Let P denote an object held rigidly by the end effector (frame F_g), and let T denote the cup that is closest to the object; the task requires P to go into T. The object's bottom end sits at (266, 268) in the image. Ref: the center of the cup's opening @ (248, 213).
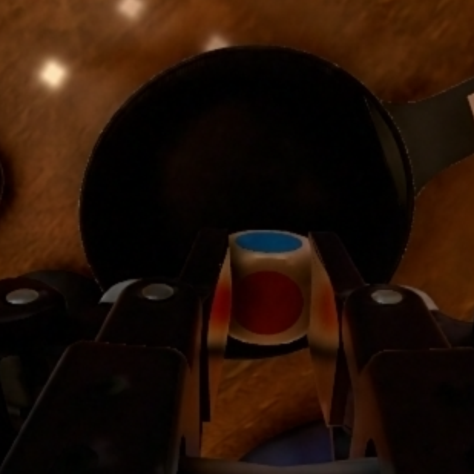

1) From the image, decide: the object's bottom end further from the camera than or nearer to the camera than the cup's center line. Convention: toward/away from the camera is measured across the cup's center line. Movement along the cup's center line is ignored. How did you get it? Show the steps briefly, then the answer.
Leading end at (266, 268), cup at (248, 213)
Gap along the axis ≈ 3.0 mm
Pushed straight in, it lands at (265, 264)
Its miss has a component of 54.1 px further from the camera
Scale that way ≈ 3.85 px/mm
Offset = 54.1 / 3.85 = 14.1 mm
Answer: Further
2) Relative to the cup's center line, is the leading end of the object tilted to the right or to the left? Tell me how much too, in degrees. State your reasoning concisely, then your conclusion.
Leading end at (266, 268)
20 mm back along its center line: (266, 301)
If it were straight, that would be at (275, 297)
The difference has a component of 9.9 px to the left
At about 4.81 px/mm, that's 9.9 / 4.81 = 2.1 mm
Its rear end leans asin(2.1 / 20) = 6° that way, so its leading end points to the right
Answer: Right, 6 degrees
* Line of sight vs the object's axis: 21 degrees
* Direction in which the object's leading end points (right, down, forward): [0.04, -0.09, 1.00]
